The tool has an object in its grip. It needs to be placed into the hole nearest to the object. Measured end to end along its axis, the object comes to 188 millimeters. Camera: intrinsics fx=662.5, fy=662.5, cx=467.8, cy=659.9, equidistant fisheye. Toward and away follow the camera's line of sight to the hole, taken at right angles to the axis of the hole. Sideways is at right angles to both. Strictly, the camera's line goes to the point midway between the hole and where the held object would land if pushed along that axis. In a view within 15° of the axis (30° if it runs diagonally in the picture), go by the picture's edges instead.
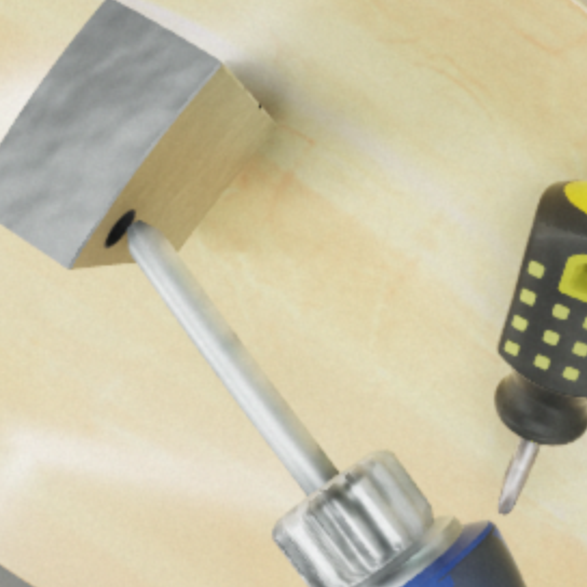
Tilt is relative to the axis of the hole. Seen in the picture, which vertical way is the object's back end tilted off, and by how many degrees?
Down, 17°
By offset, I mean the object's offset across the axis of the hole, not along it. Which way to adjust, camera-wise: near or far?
Far.
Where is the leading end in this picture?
x=134, y=226
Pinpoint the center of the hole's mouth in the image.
x=120, y=228
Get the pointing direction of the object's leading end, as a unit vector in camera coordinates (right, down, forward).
[-0.54, -0.77, -0.33]
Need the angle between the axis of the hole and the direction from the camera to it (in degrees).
71°
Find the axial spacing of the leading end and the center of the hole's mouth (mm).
3.2 mm
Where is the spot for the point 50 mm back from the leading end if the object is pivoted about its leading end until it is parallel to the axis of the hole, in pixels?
x=360, y=390
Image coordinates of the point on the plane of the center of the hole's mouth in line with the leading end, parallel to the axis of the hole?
x=121, y=217
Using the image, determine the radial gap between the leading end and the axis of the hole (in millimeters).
4.0 mm
